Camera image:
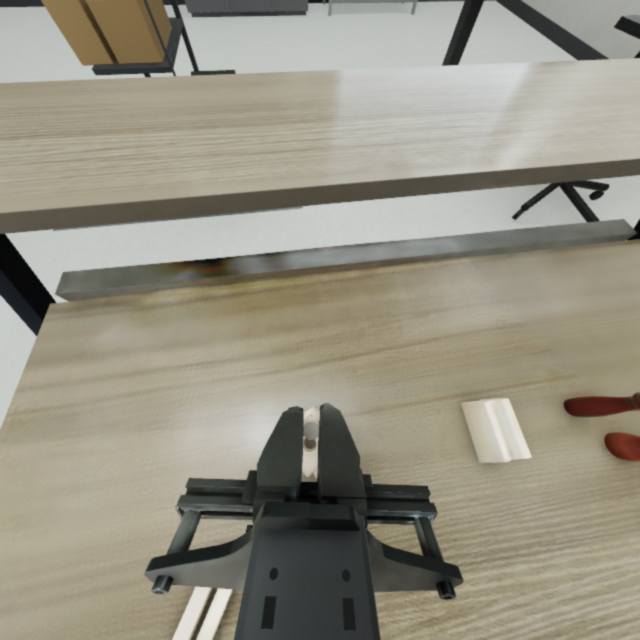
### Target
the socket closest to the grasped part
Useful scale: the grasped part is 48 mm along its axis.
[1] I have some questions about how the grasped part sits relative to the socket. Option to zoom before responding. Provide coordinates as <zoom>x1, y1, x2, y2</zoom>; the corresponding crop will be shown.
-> <zoom>260, 370, 360, 470</zoom>
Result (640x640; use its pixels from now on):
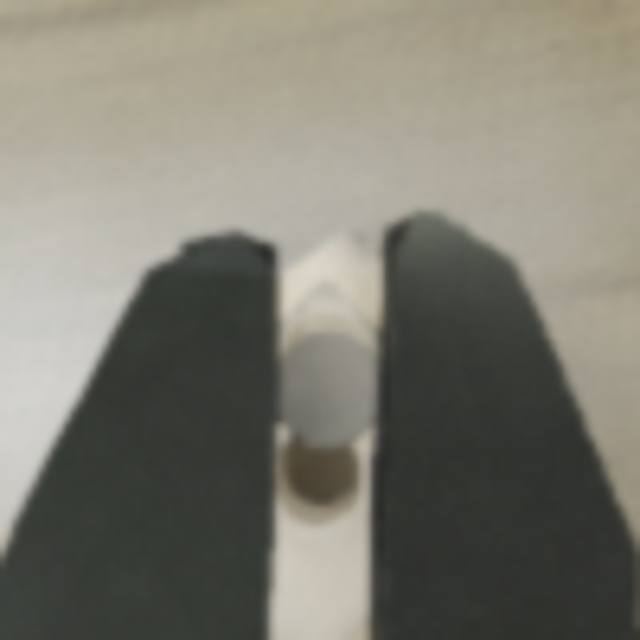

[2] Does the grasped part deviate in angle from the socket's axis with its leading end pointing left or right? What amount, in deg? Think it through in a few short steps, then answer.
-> Leading end at (326, 355)
30 mm back along its center line: (327, 373)
If it were straight, that would be at (323, 355)
The difference has a component of 4.4 px right
At about 10.57 px/mm, that's 4.4 / 10.57 = 0.4 mm
Its tail end leans asin(0.4 / 30) = 1° that way, so its leading end points left
Answer: 1 deg left

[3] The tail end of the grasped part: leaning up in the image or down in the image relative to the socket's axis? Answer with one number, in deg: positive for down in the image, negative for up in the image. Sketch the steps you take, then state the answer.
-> Leading end at (326, 355)
30 mm back along its center line: (327, 373)
If it were straight, that would be at (323, 355)
The difference has a component of 18.4 px down in the image
At about 11.63 px/mm, that's 18.4 / 11.63 = 1.6 mm
Its tail end leans asin(1.6 / 30) = 3° that way, so its leading end points up in the image
Answer: 3

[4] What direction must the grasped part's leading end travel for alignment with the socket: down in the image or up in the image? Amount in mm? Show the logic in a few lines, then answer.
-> Leading end at (326, 355), socket at (317, 473)
Gap along the axis ≈ 1.4 mm
Pushed straight in, it lands at (326, 355)
Its miss has a component of 118.0 px up in the image
Scale that way ≈ 9.92 px/mm
Offset = 118.0 / 9.92 = 11.9 mm
Answer: 11.9 mm down

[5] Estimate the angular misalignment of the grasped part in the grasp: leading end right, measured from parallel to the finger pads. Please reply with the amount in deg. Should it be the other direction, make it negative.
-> 0
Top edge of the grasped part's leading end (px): (327, 311)
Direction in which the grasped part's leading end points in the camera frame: [-0.04, 0.37, 0.93]
